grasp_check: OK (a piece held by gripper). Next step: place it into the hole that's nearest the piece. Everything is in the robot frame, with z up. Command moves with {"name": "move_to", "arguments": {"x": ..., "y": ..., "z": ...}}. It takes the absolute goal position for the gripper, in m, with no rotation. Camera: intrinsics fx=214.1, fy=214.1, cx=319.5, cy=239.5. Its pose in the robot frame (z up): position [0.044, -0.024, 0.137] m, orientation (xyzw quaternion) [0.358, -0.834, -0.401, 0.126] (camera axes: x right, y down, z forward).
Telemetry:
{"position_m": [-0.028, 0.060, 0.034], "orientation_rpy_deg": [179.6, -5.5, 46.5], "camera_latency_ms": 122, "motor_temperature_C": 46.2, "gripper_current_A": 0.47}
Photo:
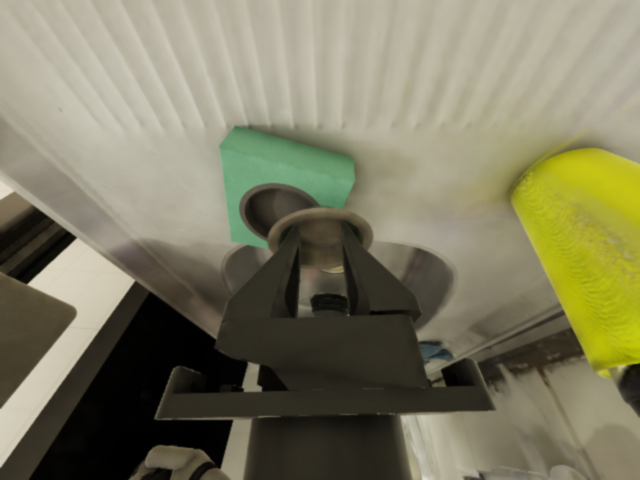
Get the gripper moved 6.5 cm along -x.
{"name": "move_to", "arguments": {"x": -0.093, "y": 0.060, "z": 0.034}}

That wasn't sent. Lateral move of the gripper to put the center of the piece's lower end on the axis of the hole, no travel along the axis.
{"name": "move_to", "arguments": {"x": -0.008, "y": 0.079, "z": 0.034}}
